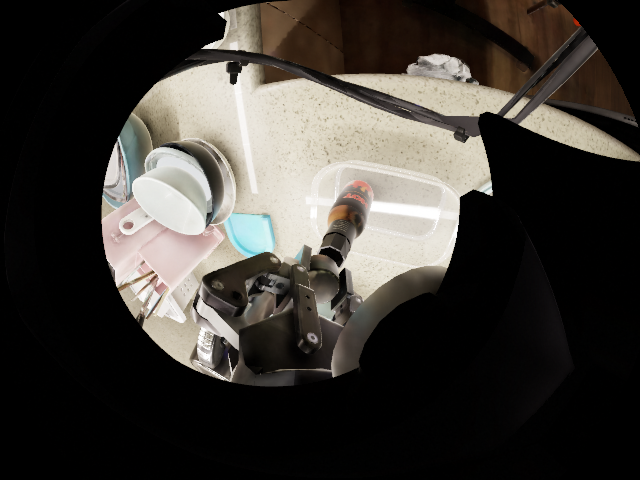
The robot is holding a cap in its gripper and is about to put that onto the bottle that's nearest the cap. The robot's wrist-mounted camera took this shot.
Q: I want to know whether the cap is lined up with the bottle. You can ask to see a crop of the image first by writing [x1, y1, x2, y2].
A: [270, 210, 370, 310]
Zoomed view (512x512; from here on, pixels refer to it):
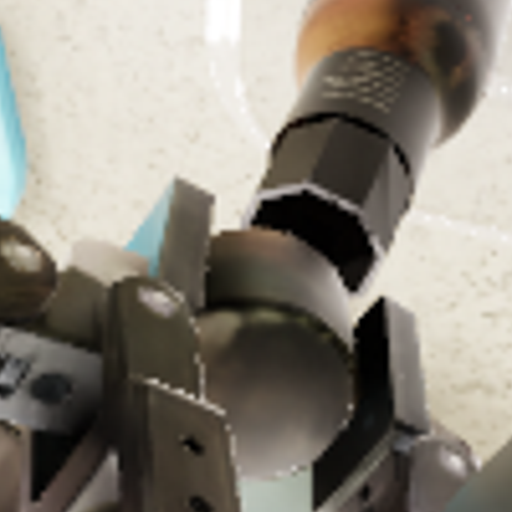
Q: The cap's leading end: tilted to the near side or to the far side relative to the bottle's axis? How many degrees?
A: far side, 18.4°
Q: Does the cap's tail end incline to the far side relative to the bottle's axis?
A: no
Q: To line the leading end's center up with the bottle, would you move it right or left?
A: right
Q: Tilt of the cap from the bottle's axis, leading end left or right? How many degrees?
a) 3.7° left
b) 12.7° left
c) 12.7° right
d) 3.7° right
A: b
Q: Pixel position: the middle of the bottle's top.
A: (309, 246)
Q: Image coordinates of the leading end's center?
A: (248, 316)
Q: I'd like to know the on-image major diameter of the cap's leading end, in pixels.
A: 200 px
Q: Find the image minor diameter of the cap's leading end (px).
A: 172 px
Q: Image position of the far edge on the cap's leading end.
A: (218, 396)
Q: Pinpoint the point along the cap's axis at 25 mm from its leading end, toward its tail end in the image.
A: (248, 399)
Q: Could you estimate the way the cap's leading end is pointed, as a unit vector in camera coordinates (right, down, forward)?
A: [0.00, -0.38, 0.93]
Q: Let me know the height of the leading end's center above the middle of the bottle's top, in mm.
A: 21.5 mm
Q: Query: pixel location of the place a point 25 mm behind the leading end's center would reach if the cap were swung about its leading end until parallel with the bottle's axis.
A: (197, 421)
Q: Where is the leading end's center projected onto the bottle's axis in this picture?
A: (273, 324)
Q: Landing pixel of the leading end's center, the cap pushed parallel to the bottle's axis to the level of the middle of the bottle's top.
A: (285, 240)
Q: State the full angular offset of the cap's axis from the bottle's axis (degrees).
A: 22.2°
